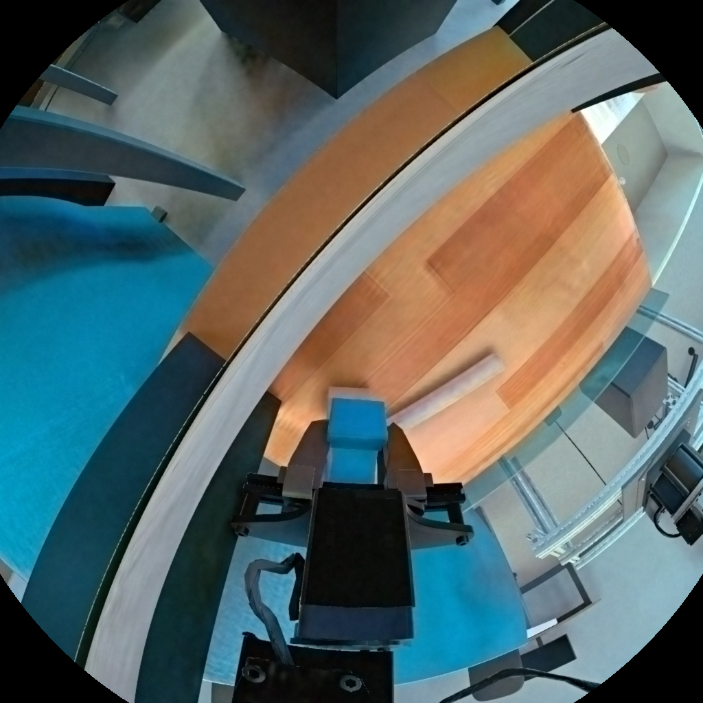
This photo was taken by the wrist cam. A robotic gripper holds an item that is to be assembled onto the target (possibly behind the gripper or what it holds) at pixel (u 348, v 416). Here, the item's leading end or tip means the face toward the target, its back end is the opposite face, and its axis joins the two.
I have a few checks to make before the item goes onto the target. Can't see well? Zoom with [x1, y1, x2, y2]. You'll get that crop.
[310, 360, 430, 480]
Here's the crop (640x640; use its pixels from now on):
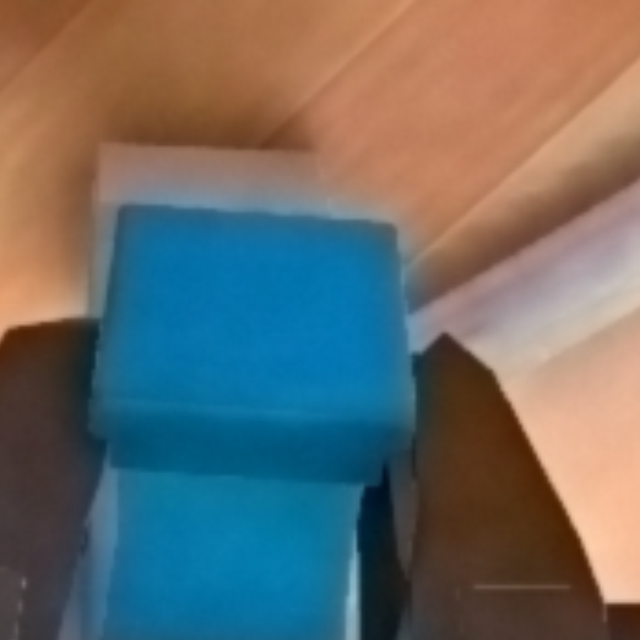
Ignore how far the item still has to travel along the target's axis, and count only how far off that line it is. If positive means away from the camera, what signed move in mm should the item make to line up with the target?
+1.7 mm
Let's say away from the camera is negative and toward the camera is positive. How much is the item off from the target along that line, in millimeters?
+1.7 mm
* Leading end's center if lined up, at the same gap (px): [216, 420]
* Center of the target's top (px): [204, 302]
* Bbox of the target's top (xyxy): [86, 200, 331, 392]
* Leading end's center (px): [234, 408]
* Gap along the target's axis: 23.2 mm
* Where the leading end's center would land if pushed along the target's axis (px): [221, 290]
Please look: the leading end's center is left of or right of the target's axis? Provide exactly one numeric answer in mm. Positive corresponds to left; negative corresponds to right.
-2.2
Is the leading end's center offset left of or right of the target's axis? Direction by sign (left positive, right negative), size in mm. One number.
-2.2
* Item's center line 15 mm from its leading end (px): [231, 506]
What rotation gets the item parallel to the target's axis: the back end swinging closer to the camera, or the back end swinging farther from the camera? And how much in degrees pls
5° closer
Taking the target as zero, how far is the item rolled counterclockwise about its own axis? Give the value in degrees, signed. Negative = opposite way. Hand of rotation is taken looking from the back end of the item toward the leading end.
0
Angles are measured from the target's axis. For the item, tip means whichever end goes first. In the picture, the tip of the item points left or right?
right
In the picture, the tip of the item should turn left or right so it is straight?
left
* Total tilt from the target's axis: 7°
